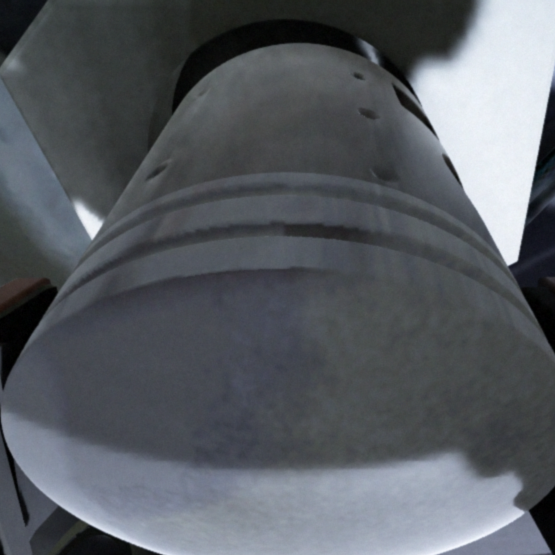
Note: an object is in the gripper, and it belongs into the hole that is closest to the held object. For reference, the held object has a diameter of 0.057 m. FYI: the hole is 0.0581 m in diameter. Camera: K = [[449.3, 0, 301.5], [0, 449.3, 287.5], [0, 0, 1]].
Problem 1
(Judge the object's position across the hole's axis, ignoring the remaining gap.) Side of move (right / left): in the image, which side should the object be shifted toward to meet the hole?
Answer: Left
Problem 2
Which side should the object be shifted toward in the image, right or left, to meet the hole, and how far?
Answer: Left, 2.6 mm
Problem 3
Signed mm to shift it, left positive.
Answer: 2.6 mm
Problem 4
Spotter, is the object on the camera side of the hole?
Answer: No
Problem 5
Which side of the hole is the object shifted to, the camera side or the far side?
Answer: The far side, 2.2 mm.
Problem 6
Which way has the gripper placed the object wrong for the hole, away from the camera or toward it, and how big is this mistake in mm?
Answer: Away from the camera, 2.2 mm.
